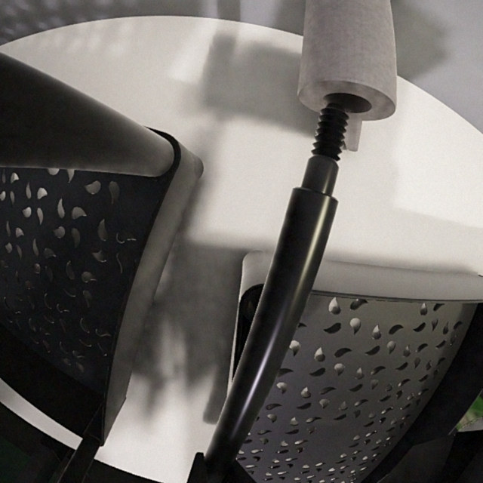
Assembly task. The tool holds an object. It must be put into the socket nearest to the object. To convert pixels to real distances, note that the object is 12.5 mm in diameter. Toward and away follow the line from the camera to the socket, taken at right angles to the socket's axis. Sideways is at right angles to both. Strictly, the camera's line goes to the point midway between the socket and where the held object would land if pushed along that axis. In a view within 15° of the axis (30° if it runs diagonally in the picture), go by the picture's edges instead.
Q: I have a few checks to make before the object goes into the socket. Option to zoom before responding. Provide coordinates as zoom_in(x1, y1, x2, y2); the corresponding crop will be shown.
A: zoom_in(240, 70, 470, 300)
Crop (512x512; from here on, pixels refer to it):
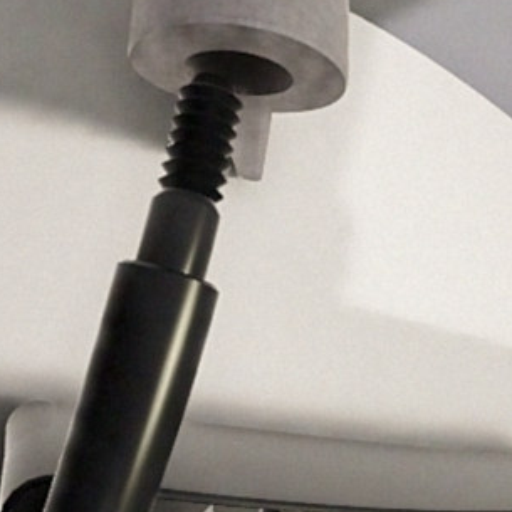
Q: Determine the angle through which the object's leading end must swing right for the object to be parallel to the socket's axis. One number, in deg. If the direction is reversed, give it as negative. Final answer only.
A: -5
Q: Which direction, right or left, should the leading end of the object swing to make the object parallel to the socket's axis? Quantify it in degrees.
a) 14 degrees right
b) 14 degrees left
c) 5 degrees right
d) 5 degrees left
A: d
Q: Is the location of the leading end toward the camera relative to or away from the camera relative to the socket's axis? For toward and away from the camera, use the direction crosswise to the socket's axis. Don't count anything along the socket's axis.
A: Toward
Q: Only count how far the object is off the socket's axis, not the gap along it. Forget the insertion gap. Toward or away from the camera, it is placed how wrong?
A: Too much toward the camera
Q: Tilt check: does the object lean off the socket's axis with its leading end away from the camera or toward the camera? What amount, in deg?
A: Away, 5 degrees
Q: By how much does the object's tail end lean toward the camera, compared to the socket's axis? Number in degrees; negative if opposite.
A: 5
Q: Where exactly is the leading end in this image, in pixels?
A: [213, 82]
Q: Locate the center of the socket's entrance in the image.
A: [237, 74]
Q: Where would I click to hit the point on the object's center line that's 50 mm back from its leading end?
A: [109, 475]
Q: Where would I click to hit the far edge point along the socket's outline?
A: [235, 93]
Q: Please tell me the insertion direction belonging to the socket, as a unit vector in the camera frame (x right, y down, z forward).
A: [0.14, -0.97, -0.21]
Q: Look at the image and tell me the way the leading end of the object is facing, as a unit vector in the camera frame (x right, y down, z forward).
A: [0.26, -0.95, -0.16]
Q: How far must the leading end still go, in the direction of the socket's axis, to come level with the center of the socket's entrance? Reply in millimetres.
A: 2.7 mm
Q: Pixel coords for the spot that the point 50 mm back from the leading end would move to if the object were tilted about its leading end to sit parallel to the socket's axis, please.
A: [149, 477]
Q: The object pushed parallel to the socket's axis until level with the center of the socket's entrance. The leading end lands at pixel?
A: [215, 63]
